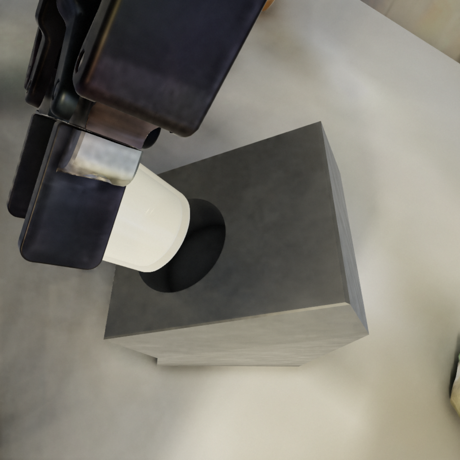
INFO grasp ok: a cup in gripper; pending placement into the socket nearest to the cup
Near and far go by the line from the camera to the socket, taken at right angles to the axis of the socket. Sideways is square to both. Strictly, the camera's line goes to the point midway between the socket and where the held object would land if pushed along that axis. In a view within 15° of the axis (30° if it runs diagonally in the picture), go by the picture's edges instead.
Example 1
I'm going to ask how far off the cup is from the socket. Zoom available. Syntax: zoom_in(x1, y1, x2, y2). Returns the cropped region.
zoom_in(100, 150, 270, 320)
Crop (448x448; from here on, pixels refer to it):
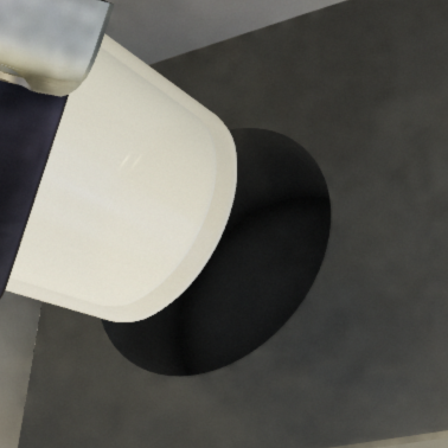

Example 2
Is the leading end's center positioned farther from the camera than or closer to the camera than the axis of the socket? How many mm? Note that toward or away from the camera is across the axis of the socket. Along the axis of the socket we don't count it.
4.1 mm farther

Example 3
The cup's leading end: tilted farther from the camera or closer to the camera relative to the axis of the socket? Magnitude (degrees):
14° closer

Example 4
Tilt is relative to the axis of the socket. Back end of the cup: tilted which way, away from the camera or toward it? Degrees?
Away from the camera, 14°

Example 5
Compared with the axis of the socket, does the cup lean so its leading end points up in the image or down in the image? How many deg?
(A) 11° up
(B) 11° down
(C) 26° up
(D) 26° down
A

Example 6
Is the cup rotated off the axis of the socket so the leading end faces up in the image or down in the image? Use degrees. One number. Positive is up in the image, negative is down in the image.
11

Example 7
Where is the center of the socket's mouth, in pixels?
(208, 245)

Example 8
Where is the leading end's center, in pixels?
(169, 219)

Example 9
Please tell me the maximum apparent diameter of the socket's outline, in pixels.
275

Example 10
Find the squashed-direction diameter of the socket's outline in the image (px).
200

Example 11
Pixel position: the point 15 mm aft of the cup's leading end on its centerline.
(84, 177)

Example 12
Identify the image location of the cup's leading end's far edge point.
(131, 183)

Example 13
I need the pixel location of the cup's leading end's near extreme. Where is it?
(214, 263)

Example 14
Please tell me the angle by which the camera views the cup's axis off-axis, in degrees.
60

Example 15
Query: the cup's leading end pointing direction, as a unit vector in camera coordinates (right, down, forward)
[0.68, 0.40, 0.61]

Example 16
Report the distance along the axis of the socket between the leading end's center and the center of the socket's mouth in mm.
5.8 mm

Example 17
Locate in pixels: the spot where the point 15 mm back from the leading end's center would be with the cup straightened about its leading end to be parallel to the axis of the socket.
(107, 170)

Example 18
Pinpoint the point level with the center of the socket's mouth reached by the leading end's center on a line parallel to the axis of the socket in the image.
(190, 236)

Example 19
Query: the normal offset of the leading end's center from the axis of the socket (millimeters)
4.1

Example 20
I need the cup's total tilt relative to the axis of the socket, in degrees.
17
